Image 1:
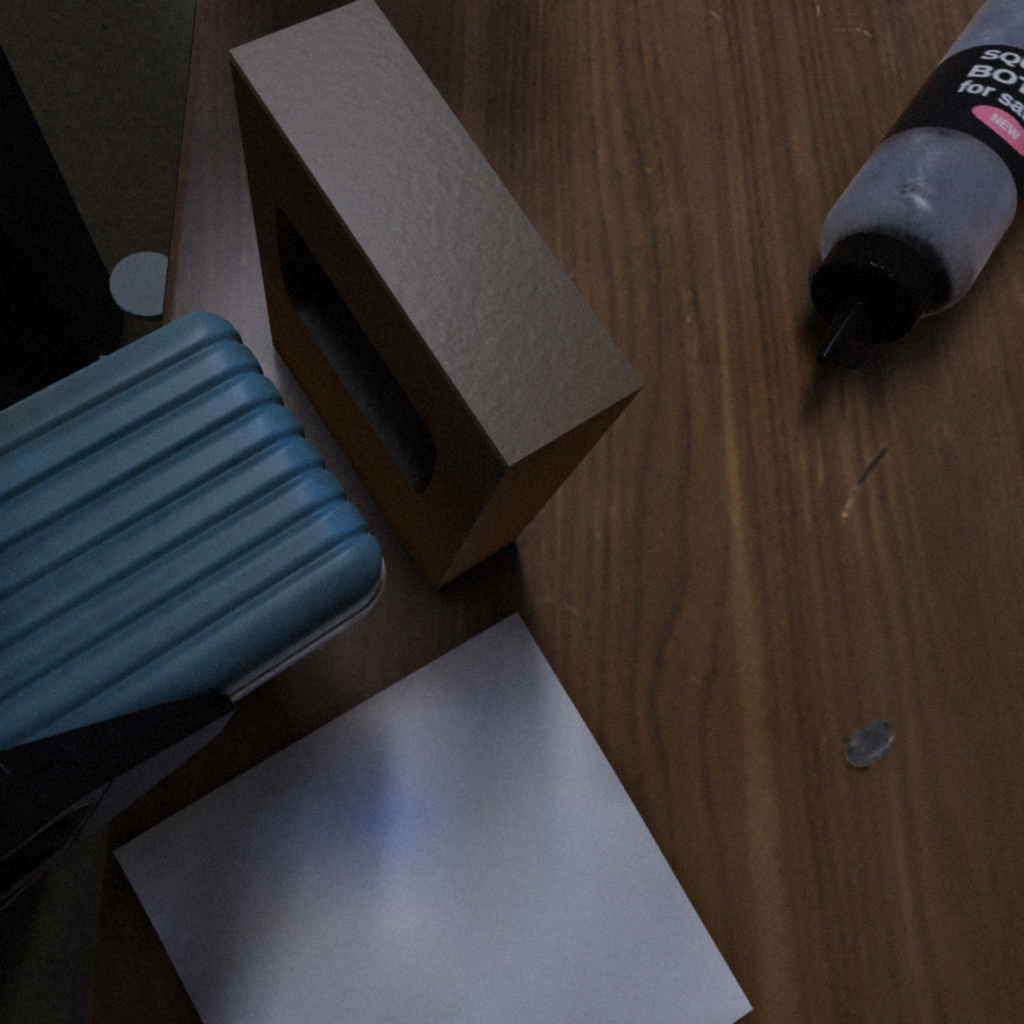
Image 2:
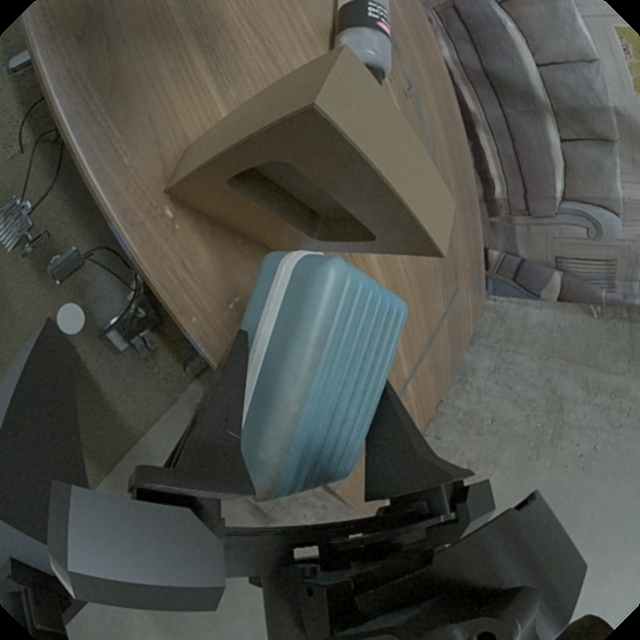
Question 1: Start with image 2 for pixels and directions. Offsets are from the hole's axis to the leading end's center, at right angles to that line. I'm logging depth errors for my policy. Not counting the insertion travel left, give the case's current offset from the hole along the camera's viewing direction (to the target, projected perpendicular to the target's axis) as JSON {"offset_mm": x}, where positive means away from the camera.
{"offset_mm": 2}
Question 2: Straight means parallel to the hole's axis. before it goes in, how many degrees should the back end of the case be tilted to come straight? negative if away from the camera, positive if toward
+2.6°
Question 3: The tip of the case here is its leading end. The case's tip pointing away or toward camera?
toward
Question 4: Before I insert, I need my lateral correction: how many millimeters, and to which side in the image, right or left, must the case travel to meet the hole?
30 mm, left
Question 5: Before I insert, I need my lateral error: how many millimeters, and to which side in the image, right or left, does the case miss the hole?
30 mm, right
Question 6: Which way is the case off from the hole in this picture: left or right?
right
